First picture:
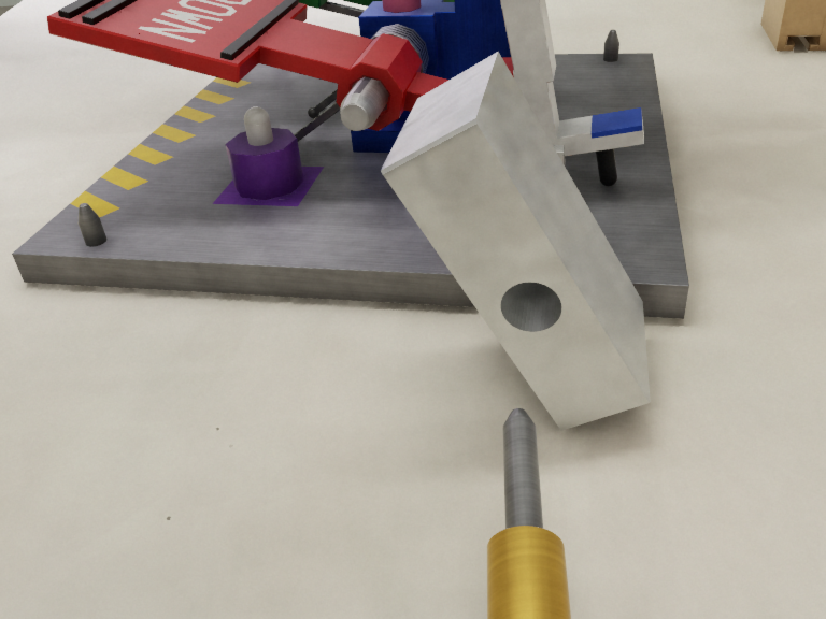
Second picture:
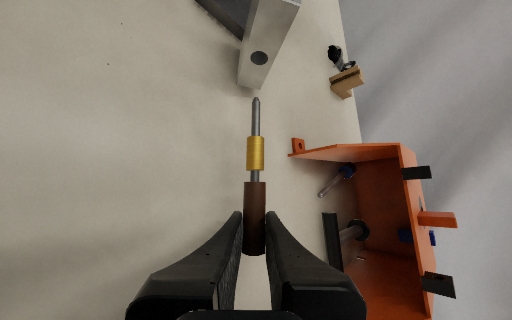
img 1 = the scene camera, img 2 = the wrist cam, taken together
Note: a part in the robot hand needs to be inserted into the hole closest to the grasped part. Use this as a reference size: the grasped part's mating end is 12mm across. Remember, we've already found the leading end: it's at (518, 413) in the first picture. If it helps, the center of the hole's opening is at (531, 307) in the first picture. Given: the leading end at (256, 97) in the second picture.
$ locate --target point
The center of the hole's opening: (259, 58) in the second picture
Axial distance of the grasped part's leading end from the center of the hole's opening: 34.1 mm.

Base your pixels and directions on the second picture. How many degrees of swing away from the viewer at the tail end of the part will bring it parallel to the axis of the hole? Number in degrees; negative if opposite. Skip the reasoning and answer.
-6

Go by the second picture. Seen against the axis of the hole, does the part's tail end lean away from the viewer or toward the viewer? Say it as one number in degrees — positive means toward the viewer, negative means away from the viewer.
-6

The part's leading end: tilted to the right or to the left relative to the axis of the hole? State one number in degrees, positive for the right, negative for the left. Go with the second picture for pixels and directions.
-3

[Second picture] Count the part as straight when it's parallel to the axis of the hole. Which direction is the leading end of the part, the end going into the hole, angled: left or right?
left
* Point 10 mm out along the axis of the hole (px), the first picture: (527, 334)
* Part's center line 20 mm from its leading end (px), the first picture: (522, 499)
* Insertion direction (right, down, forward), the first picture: [0.19, -0.58, 0.79]
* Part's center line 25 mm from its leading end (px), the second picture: (255, 131)
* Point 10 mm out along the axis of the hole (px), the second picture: (258, 69)
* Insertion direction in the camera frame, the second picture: [0.07, -0.96, 0.27]
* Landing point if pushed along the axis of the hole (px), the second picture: (259, 58)
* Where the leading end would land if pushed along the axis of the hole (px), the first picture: (531, 307)

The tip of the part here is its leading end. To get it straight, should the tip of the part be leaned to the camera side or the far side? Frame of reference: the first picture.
Lean it 2° to the far side.
